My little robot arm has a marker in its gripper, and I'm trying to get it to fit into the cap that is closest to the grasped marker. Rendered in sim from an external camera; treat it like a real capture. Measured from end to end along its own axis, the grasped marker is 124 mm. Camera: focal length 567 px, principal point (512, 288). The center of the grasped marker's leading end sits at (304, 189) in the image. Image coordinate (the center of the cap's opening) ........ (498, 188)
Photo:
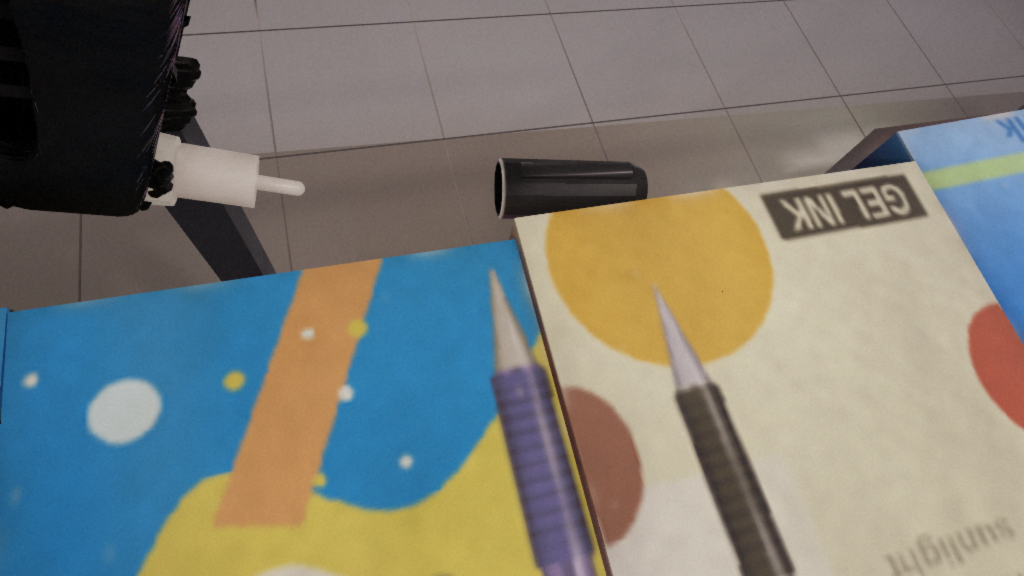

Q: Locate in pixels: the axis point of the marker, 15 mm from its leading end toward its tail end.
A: (189, 171)
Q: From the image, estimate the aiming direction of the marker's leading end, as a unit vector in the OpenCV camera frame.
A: [0.92, 0.10, 0.38]
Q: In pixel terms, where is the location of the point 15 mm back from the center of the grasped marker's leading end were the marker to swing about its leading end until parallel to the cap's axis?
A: (195, 188)
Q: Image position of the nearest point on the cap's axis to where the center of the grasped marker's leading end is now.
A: (314, 187)
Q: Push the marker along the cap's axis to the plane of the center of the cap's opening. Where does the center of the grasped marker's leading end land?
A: (506, 190)
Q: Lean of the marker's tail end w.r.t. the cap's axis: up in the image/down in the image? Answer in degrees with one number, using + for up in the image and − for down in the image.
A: 9
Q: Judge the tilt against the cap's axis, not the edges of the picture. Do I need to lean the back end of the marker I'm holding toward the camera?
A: No.
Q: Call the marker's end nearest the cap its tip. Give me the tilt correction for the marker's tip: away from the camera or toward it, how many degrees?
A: Toward the camera, 12°
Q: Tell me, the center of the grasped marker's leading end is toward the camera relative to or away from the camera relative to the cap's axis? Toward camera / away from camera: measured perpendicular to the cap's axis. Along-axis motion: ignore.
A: toward
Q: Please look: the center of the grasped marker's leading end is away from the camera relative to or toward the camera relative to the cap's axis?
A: toward
